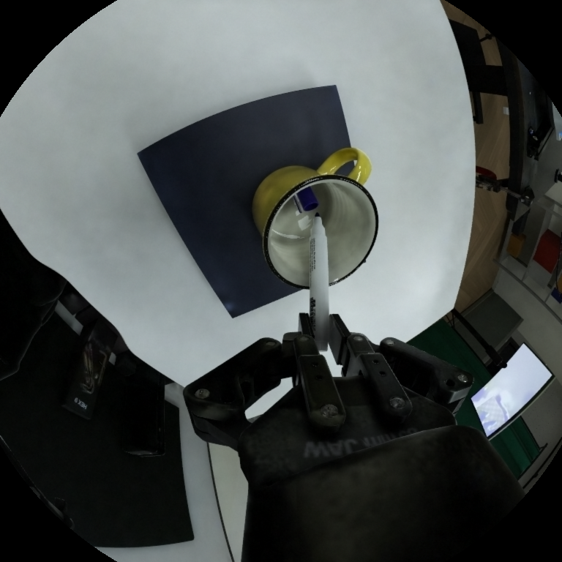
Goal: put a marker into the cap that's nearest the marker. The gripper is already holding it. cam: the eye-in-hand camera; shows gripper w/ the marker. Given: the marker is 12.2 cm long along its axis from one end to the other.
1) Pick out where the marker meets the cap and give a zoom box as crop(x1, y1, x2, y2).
crop(270, 170, 370, 270)
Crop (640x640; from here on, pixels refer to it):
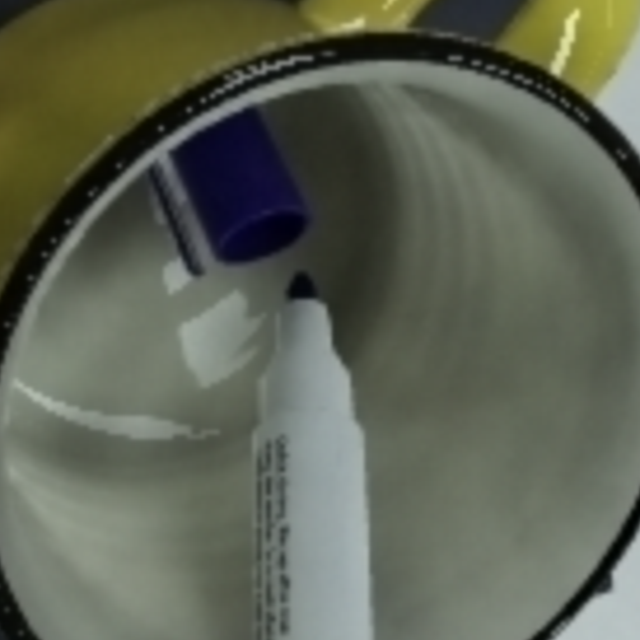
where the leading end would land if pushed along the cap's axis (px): (286, 241)
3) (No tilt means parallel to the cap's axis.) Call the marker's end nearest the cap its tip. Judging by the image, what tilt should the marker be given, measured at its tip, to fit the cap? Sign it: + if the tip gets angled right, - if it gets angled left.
-17.1°
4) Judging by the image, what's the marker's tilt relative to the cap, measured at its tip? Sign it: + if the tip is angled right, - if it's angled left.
17.1°
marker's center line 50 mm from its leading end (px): (311, 580)
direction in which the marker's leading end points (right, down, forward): [0.05, -0.93, 0.37]
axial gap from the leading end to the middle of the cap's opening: 5.6 mm
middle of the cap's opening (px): (263, 237)
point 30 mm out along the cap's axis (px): (346, 421)
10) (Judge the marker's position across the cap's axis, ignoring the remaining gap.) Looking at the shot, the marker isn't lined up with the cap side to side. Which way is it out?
Right
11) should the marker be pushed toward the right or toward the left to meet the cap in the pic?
toward the left
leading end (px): (301, 273)
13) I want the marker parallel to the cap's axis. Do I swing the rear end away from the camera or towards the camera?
away
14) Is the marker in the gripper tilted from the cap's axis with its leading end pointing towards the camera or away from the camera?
away
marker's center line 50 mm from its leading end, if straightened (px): (438, 589)
